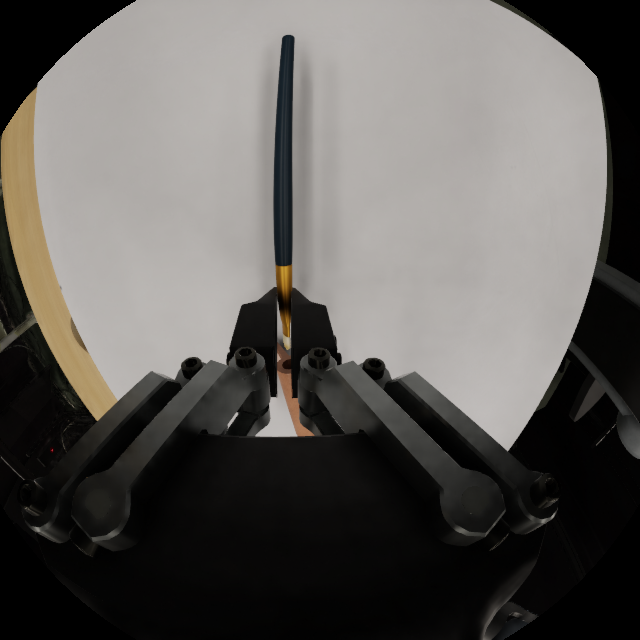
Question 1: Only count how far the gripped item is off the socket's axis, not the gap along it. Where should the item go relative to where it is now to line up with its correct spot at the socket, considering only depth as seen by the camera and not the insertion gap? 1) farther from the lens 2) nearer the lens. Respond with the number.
2
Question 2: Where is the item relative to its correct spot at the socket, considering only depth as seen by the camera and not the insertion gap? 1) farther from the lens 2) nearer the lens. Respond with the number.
1
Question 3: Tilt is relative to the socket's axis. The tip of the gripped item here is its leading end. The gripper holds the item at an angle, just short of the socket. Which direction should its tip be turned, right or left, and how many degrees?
Right, 8.4 degrees
